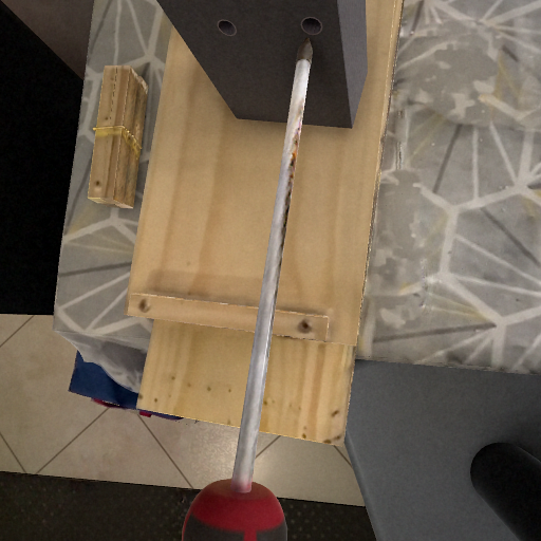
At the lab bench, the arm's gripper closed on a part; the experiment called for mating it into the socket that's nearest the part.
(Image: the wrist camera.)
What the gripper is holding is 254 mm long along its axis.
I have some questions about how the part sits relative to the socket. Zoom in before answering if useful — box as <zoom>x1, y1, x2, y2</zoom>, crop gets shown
<zoom>250, 0, 360, 110</zoom>
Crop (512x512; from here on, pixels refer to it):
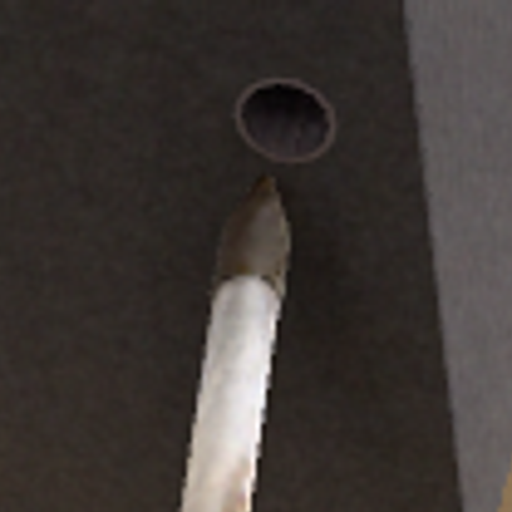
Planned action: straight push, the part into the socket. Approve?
No. Tilt the part's rear end 7° left and 15° away from the camera, pivoting on its leading end. Move the part 4 mm towards the camera. Then guide it straight in.
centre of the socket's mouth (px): (285, 120)
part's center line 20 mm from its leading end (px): (240, 377)
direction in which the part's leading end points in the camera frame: [0.12, -0.95, 0.30]
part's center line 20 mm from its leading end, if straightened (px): (196, 417)
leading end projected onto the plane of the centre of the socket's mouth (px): (270, 155)
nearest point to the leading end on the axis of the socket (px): (277, 149)
